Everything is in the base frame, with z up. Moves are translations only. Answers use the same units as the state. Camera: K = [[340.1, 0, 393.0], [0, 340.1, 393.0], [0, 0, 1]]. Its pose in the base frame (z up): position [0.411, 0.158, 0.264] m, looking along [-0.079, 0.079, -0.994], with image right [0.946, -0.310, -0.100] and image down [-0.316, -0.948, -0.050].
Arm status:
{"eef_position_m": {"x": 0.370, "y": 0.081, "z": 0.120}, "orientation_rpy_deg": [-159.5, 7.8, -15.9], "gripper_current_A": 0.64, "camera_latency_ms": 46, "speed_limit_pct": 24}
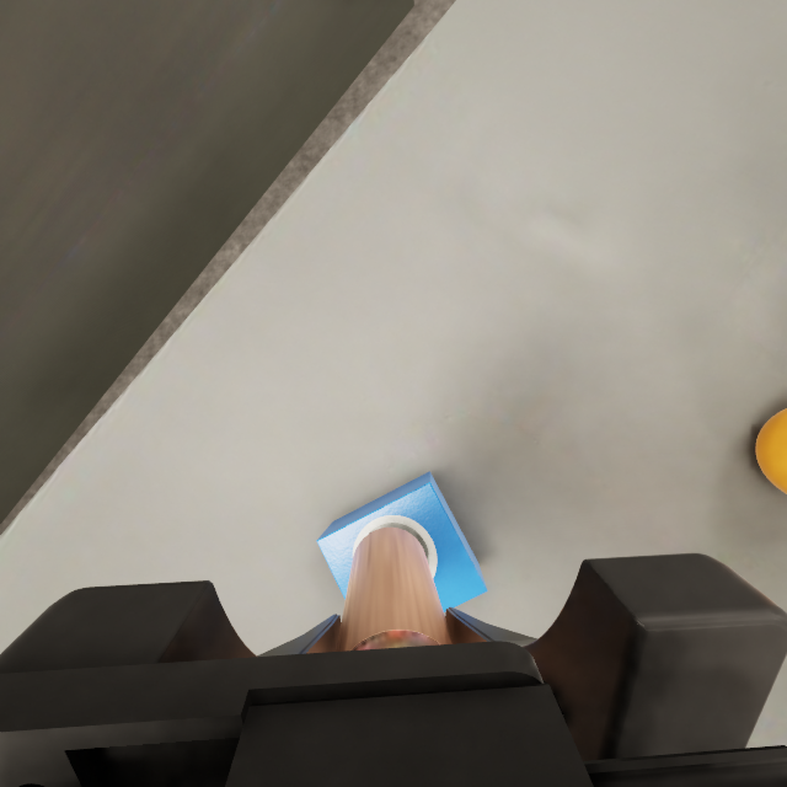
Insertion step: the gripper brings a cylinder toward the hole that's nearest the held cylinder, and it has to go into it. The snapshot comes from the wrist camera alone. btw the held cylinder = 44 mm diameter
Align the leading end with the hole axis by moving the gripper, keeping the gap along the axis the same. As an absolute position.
{"x": 0.370, "y": 0.077, "z": 0.120}
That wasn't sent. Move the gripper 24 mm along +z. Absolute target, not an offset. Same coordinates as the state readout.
{"x": 0.370, "y": 0.081, "z": 0.144}
